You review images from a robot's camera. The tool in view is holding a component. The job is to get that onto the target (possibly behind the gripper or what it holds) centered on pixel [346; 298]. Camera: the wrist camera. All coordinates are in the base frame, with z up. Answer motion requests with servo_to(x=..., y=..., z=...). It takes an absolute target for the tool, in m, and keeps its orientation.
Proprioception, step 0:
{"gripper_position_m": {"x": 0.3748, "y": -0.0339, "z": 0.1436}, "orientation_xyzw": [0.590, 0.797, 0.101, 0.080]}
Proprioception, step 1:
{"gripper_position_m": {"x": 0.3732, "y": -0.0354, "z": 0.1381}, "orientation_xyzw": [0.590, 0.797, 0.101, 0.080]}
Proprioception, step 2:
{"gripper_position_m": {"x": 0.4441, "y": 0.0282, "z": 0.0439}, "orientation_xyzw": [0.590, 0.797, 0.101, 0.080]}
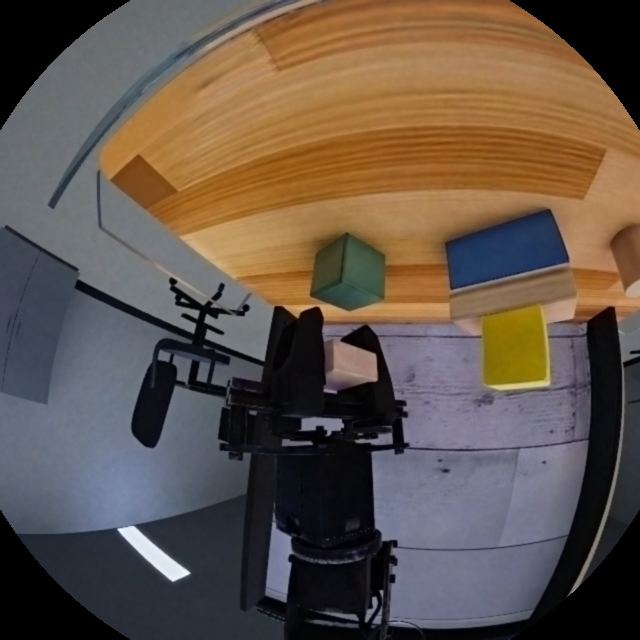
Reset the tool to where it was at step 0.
servo_to(x=0.3748, y=-0.0339, z=0.1436)
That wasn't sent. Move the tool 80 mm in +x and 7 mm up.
servo_to(x=0.5241, y=0.0282, z=0.0509)
